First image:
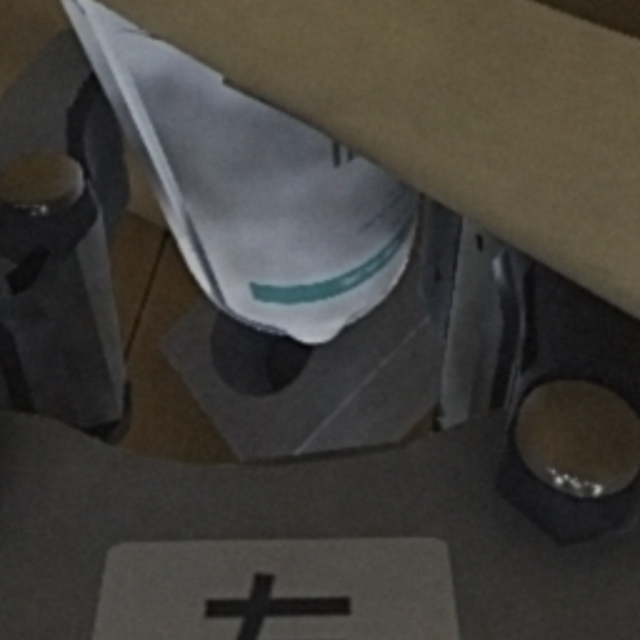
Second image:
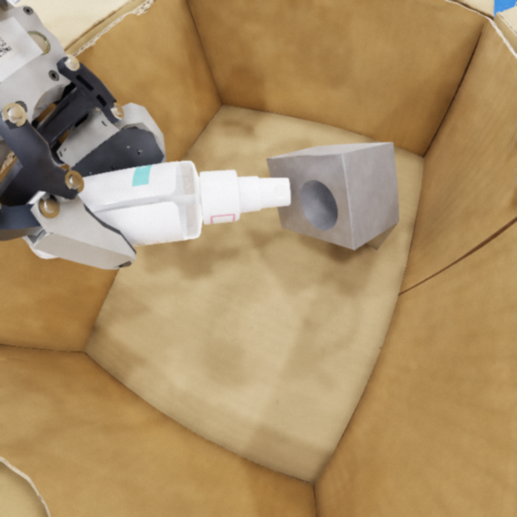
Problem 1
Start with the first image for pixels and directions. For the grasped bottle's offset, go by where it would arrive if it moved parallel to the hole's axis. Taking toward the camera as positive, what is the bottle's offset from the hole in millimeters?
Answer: 13.0 mm
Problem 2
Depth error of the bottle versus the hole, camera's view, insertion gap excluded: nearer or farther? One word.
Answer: nearer
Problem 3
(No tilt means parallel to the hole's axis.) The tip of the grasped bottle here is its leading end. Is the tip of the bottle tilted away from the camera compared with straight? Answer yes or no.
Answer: yes
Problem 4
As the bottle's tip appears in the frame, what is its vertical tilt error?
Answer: Tip tilted down
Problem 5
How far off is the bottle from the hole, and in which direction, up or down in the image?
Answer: 9.7 mm up
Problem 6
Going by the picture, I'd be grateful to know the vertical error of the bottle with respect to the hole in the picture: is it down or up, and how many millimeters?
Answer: Up, 9.7 mm
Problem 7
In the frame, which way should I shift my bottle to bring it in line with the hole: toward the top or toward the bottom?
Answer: bottom
